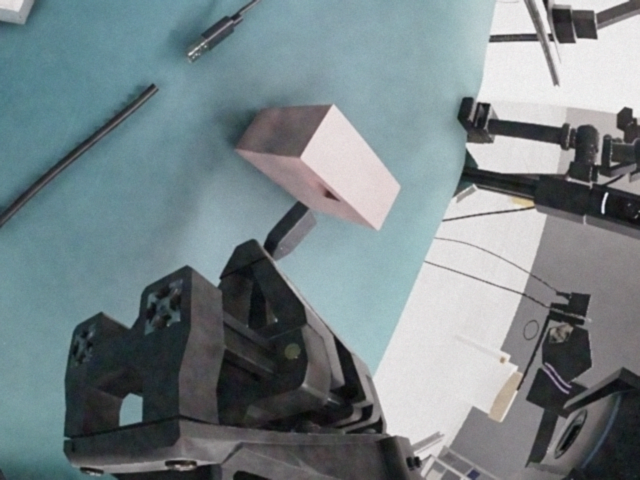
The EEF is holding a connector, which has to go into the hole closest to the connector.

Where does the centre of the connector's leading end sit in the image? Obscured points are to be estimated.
x=308, y=211
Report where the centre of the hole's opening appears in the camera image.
x=321, y=189
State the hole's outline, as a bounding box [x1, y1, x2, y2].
[300, 176, 341, 202]
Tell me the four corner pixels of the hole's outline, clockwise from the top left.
x=300, y=176, x=317, y=180, x=341, y=202, x=324, y=197
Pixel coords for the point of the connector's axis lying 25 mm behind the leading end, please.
x=276, y=247
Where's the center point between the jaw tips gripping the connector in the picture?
x=257, y=253
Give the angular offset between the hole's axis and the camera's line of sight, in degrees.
75.8 degrees
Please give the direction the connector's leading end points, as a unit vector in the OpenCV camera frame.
[0.66, -0.74, 0.14]
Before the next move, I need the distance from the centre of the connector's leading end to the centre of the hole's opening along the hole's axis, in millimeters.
14.2 mm
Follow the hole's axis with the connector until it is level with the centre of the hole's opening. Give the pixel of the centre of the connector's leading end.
x=322, y=188
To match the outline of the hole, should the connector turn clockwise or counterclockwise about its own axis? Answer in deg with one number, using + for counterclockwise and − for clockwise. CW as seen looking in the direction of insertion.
+21.9
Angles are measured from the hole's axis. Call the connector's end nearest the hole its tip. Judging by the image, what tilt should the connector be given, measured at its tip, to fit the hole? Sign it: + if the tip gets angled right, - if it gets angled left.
-12.8°
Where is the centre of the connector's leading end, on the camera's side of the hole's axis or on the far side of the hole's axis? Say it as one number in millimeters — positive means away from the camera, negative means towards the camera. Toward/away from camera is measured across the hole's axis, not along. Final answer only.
-3.1
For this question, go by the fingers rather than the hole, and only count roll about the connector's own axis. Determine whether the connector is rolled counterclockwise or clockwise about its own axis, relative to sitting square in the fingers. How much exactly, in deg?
Clockwise, 18.1 degrees
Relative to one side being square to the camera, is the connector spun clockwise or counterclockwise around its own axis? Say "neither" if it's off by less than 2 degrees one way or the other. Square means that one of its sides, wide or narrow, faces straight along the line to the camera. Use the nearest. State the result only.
Counterclockwise
